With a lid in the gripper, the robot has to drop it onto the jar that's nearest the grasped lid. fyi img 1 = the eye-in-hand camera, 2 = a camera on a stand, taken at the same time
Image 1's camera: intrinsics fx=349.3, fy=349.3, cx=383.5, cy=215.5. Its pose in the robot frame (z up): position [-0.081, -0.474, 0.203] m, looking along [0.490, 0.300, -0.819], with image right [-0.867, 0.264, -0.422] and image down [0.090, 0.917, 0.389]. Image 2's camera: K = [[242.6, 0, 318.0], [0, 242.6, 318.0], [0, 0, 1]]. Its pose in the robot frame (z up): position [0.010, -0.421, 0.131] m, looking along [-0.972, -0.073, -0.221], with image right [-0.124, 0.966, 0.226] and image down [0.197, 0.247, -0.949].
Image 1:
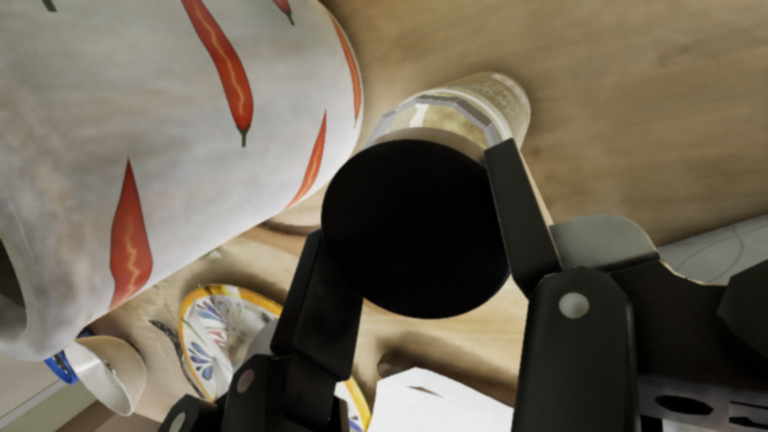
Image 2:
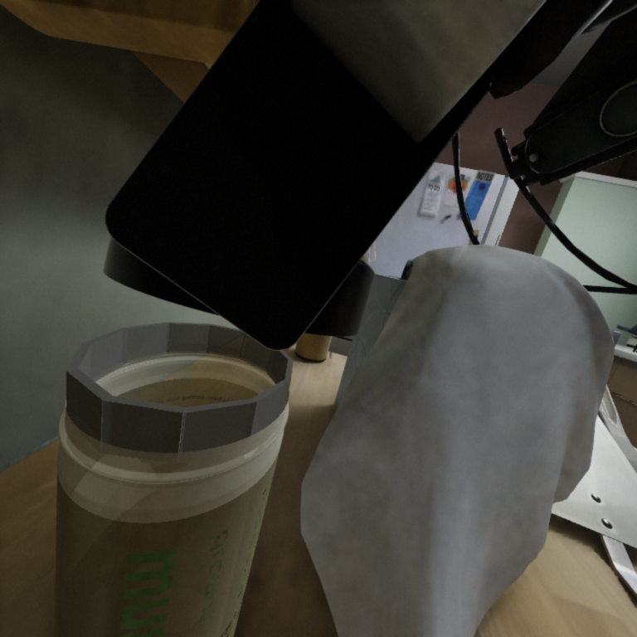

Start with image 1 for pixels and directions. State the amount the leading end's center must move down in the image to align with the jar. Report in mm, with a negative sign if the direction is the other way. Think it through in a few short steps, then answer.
Leading end at (421, 217), jar at (426, 172)
Gap along the axis ≈ 14.8 mm
Pushed straight on, it lands at (437, 199)
Its miss has a component of 24.7 px down in the image
Scale that way ≈ 3.03 px/mm
Offset = 24.7 / 3.03 = 8.2 mm
Answer: -8.2
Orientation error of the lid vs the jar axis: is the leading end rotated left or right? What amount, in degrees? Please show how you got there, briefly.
Leading end at (421, 217)
10 mm back along its center line: (413, 234)
If it were straight, that would be at (408, 233)
The difference has a component of 4.6 px right
At about 3.75 px/mm, that's 4.6 / 3.75 = 1.2 mm
Its rear end leans asin(1.2 / 10) = 7° that way, so its leading end points left
Answer: 7° left
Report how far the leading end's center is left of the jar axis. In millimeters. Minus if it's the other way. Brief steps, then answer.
Leading end at (421, 217), jar at (426, 172)
Gap along the axis ≈ 14.8 mm
Pushed straight on, it lands at (437, 199)
Its miss has a component of 12.0 px right
Scale that way ≈ 3.12 px/mm
Offset = 12.0 / 3.12 = 3.8 mm
Answer: -3.8
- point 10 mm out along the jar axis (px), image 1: (415, 183)
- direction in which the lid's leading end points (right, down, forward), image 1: [0.31, -0.41, 0.86]
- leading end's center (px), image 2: (250, 300)
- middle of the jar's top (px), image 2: (202, 352)
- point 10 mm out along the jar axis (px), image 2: (207, 312)
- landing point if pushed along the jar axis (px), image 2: (239, 360)
